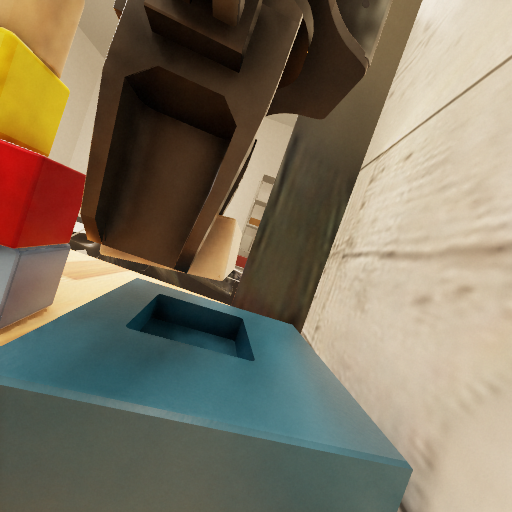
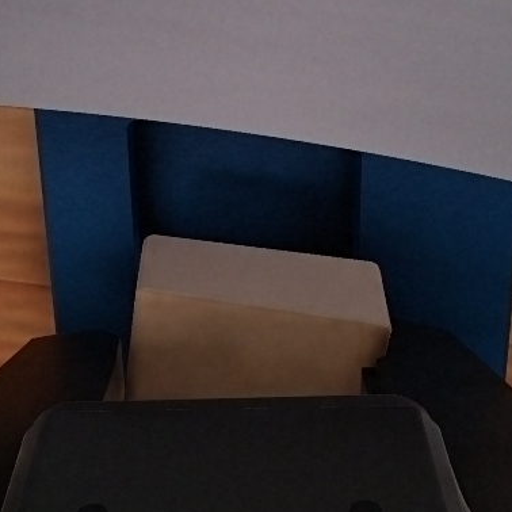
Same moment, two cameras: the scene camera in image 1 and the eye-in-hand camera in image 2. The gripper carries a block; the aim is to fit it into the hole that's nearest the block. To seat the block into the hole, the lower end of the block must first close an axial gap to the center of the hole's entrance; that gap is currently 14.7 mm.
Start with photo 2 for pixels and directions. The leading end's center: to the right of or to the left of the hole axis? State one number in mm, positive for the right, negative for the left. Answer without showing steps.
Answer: -0.5
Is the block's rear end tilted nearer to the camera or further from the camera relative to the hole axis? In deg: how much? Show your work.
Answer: Leading end at [245, 342]
10 mm back along its center line: [246, 388]
If it were straight, that would be at [247, 380]
The difference has a component of 8.4 px further from the camera
At about 7.05 px/mm, that's 8.4 / 7.05 = 1.2 mm
Its rear end leans asin(1.2 / 10) = 7° that way, so its leading end points nearer to the camera
So: further, 7°
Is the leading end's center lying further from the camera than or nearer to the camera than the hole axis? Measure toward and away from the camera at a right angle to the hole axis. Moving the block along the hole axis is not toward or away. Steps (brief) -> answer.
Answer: Photo 2: leading end at [245, 342], hole at [245, 226]
Photo 1: leading end at [180, 263], hole at [198, 321]
Let g be the gap along the axis, d the offset away from photo 2's camera, and s the offset to the right in photo 2
s ≈ -0.5 mm
In photo 2 it looks 15.2 mm out along the axis: 0.38 g + 0.93 d = 15.2
In photo 1 it looks 13.8 mm out along the axis: 0.94 g - 0.02 d - 0.34 s = 13.8
Solving: g = 14.7 mm, d = 10.3 mm
So: further
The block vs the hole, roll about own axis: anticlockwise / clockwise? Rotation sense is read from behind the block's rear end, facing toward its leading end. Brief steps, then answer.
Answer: Across its leading end, its midline runs from [133, 328] to [357, 355]
Matched to the hole, that would run from [133, 343] to [359, 340]
So it's rolled about 9° clockwise
So: clockwise
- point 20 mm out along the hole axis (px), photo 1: [220, 258]
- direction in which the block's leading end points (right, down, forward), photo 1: [-0.22, 0.98, 0.03]
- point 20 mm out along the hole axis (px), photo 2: [248, 287]
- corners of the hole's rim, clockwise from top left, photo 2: [126, 120], [362, 113], [357, 324], [139, 328]
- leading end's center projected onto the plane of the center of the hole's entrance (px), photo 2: [244, 294]
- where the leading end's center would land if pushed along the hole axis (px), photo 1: [164, 311]
